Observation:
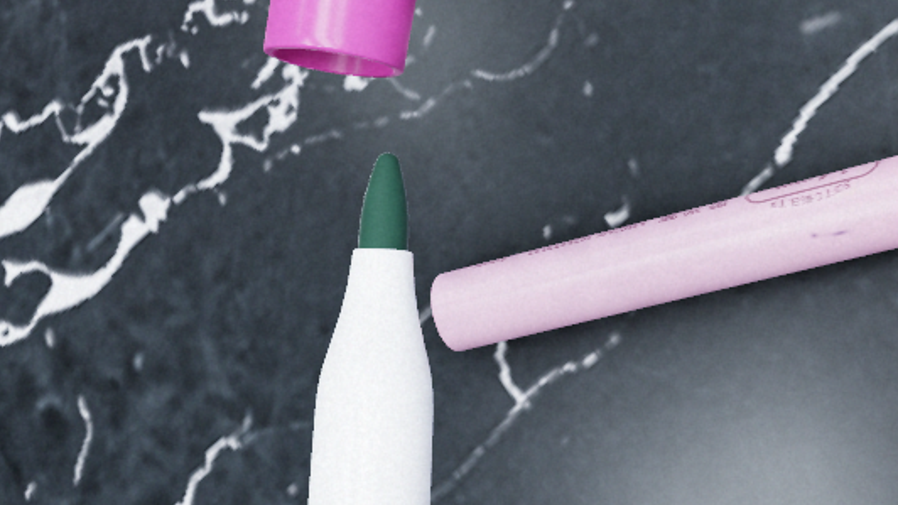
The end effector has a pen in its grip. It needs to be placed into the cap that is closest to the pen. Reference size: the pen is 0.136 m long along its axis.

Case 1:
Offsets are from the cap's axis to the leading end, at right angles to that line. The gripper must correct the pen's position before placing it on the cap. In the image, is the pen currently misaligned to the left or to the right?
To the right
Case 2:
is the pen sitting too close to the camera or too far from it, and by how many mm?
too close to the camera, 9.1 mm
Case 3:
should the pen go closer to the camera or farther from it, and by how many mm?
farther from the camera, 9.1 mm
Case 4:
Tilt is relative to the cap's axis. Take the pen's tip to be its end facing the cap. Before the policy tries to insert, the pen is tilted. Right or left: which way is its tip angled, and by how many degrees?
Left, 5 degrees
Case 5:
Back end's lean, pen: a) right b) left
a
